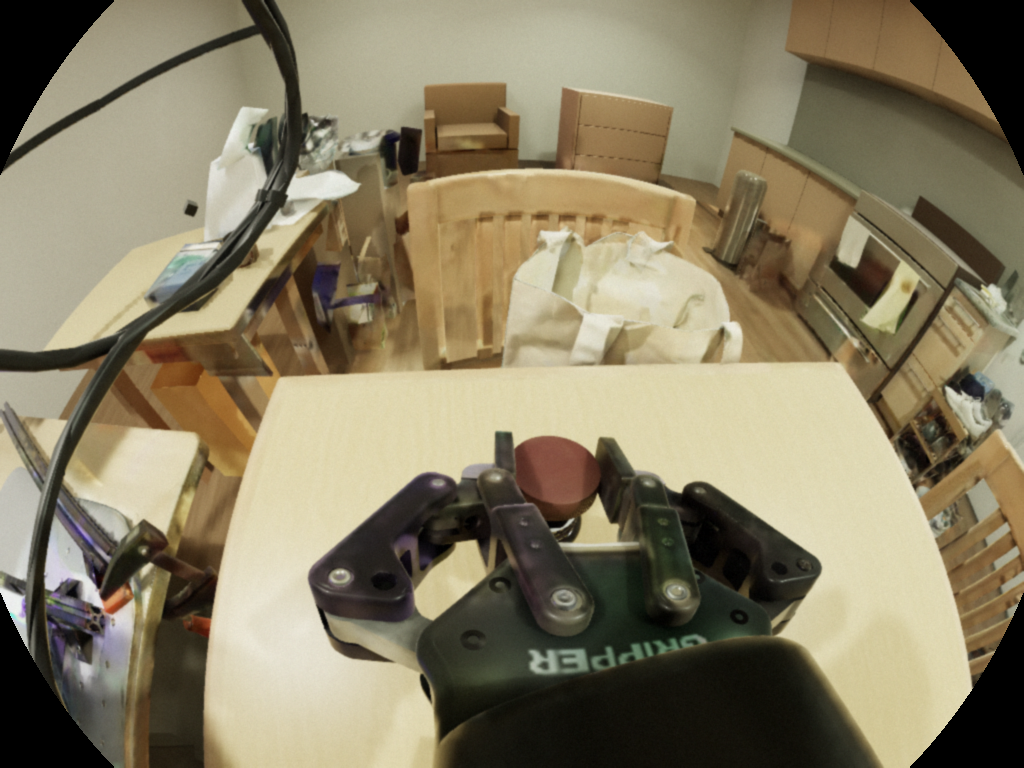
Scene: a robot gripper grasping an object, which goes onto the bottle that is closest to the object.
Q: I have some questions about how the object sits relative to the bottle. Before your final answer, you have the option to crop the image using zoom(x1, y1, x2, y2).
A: zoom(440, 410, 640, 610)
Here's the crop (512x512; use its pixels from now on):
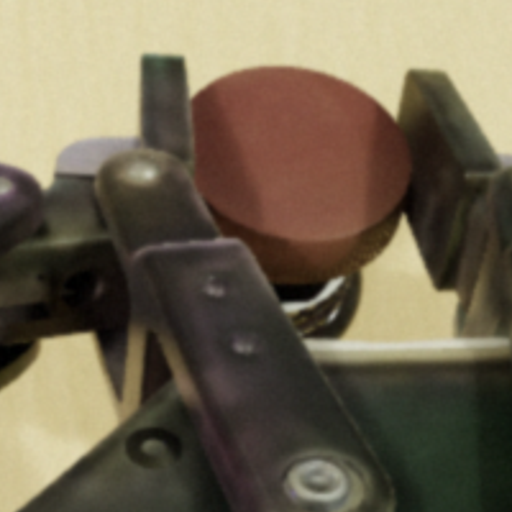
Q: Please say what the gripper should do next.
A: Swing the object's upper end 14° toward the viewer, pivoting on its lower end. Shift the object 7.8 mm away from the viewer. Then guide it straight on.
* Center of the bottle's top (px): x=273, y=234
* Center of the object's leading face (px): x=284, y=187
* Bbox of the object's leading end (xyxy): [164, 103, 400, 284]
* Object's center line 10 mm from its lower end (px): x=294, y=148
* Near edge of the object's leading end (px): x=258, y=280
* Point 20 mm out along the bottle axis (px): x=285, y=191
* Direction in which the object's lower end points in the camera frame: [-0.10, 0.82, 0.56]
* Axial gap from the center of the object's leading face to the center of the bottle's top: 36.2 mm
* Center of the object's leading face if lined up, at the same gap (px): x=296, y=150
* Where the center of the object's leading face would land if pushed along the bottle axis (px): x=262, y=267
